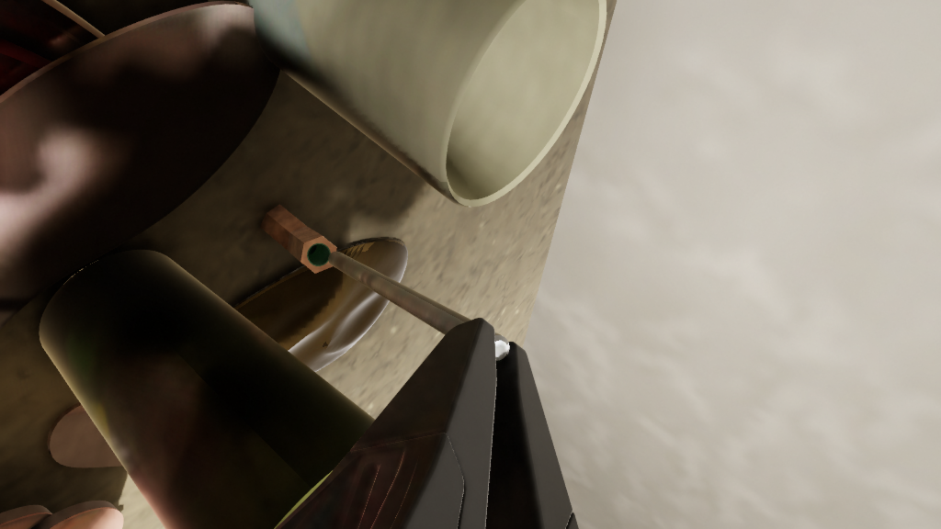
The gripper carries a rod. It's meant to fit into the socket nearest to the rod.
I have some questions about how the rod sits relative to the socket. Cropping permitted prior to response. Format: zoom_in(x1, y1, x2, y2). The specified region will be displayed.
zoom_in(290, 210, 390, 310)
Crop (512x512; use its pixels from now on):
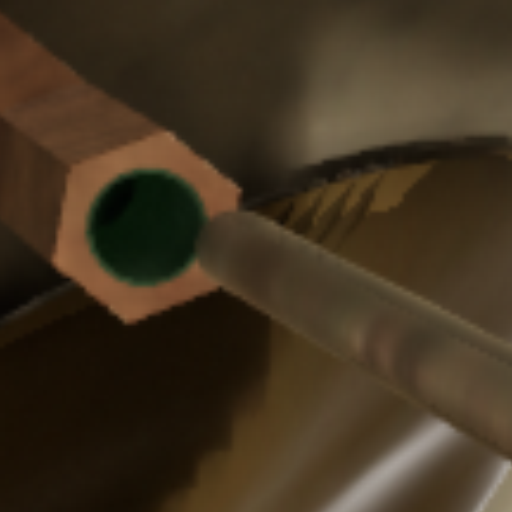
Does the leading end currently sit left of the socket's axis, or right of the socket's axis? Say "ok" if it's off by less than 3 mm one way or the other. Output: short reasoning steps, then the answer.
Leading end at [231, 246], socket at [147, 227]
Gap along the axis ≈ 13.2 mm
Pushed straight in, it lands at [193, 219]
Its miss has a component of 46.2 px right
Scale that way ≈ 12.36 px/mm
Offset = 46.2 / 12.36 = 3.7 mm
Answer: Right
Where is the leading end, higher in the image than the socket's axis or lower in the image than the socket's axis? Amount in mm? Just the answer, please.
0.3 mm higher
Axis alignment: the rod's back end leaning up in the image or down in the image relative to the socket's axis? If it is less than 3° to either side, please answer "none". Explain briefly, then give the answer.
Leading end at [231, 246]
50 mm back along its center line: [425, 354]
If it were straight, that would be at [417, 373]
The difference has a component of 18.0 px up in the image
At about 15.06 px/mm, that's 18.0 / 15.06 = 1.2 mm
Its back end leans asin(1.2 / 50) = 1° that way, so its leading end points down in the image
Answer: none
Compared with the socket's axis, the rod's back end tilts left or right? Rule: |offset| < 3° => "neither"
neither
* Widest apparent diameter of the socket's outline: 112 px
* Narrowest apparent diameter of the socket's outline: 106 px
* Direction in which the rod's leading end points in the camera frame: [-0.44, -0.15, 0.89]
